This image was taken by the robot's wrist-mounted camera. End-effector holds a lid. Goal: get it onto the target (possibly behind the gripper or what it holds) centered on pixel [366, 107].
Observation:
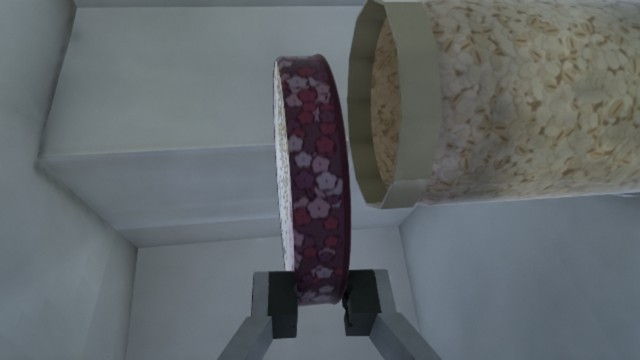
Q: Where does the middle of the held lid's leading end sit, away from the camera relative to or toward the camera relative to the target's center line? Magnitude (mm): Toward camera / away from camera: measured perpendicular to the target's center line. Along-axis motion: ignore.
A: Toward, 11.8 mm
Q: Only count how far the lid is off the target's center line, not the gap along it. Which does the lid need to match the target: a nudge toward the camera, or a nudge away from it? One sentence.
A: It needs a nudge away from the camera.
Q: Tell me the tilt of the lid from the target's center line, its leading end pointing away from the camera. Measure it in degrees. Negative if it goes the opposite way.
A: 1
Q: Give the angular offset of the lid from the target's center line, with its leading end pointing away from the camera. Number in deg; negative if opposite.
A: 1
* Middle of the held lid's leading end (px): (324, 179)
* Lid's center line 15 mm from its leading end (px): (289, 181)
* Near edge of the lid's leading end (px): (351, 192)
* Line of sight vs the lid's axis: 81°
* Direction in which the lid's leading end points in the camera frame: [0.99, -0.07, 0.15]
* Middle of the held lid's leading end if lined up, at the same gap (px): (317, 109)
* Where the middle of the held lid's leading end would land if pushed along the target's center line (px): (376, 176)
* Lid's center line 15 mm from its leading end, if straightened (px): (289, 181)
